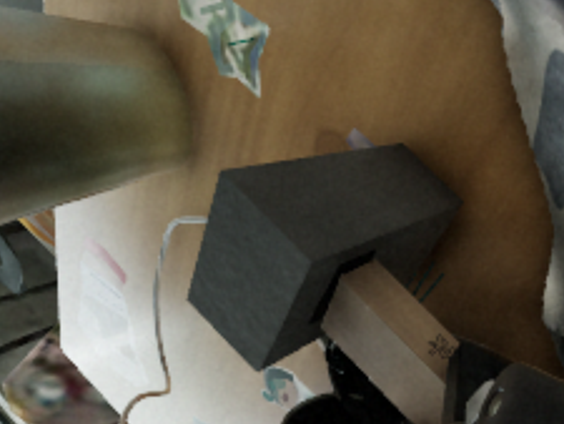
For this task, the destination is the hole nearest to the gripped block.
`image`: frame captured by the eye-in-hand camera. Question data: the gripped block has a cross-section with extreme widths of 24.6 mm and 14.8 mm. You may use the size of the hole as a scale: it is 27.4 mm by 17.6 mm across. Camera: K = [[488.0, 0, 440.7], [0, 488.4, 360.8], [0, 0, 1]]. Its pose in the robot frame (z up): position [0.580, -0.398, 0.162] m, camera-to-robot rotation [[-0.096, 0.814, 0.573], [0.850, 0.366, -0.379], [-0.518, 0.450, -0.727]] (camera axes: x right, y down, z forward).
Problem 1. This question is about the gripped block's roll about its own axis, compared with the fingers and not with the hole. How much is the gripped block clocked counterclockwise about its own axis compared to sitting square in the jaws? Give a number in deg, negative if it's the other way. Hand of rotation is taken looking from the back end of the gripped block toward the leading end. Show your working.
Across its leading end, its midline runs from (329, 303) to (363, 284)
Square in the fingers, that would run from (331, 297) to (360, 289)
So it's rolled about 18° counterclockwise
=> 18
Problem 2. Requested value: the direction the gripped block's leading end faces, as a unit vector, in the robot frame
[-0.44, -0.90, -0.04]
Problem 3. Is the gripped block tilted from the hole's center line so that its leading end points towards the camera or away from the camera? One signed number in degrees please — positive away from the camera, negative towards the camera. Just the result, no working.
3
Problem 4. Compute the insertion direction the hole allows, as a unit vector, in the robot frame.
[-0.47, -0.88, 0.00]
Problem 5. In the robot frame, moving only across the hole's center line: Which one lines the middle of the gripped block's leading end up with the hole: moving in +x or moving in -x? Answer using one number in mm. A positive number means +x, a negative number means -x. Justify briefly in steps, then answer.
Move right ≈ 0.1 mm, along [-0.62, 0.33, -0.71]
Move away from the camera ≈ 0.2 mm, along [0.63, -0.33, -0.70]
x: 0.1 × -0.62 + 0.2 × 0.63 = 0.1 mm
=> 0.1
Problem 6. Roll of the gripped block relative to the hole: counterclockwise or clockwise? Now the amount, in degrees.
7° counterclockwise
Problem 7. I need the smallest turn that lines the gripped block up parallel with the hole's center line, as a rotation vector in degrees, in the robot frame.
[-2, 1, -2]
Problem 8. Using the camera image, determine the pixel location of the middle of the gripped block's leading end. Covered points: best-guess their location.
(346, 293)
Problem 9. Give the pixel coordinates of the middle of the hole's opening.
(341, 288)
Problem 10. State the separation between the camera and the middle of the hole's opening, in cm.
15.4 cm
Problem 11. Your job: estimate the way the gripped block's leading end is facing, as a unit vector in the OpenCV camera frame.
[-0.70, -0.71, 0.11]
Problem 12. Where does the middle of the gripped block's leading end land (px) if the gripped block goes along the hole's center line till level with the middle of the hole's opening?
(341, 288)
